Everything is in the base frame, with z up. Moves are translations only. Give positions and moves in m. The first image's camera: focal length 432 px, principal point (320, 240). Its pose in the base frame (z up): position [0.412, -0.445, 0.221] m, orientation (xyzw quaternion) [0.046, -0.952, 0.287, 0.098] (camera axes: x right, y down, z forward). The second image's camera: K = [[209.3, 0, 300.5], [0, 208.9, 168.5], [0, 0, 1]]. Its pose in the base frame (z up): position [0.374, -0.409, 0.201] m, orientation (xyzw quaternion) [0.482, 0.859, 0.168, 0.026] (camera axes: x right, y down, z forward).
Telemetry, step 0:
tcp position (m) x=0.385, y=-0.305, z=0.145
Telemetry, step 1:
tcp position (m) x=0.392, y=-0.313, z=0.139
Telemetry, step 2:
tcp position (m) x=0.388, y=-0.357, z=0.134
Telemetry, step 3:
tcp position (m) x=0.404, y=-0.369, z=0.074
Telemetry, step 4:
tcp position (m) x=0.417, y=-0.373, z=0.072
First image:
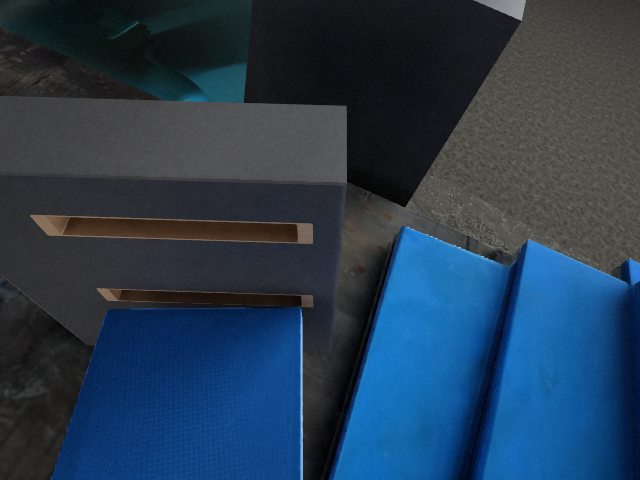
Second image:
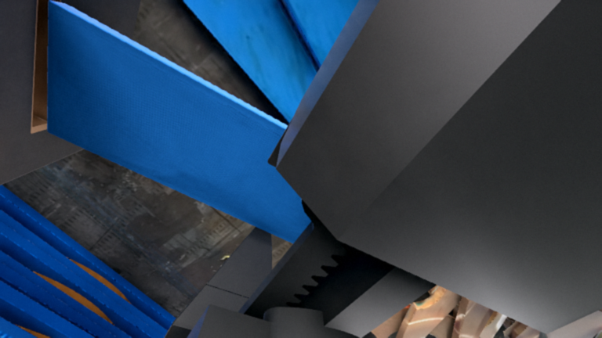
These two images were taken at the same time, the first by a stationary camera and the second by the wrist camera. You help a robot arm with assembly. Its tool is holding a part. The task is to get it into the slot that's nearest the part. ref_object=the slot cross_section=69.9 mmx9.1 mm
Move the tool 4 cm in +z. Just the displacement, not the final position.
x=0.000, y=0.000, z=0.040
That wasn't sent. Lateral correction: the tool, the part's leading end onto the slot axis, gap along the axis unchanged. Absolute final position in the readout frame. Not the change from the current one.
x=0.418, y=-0.373, z=0.069
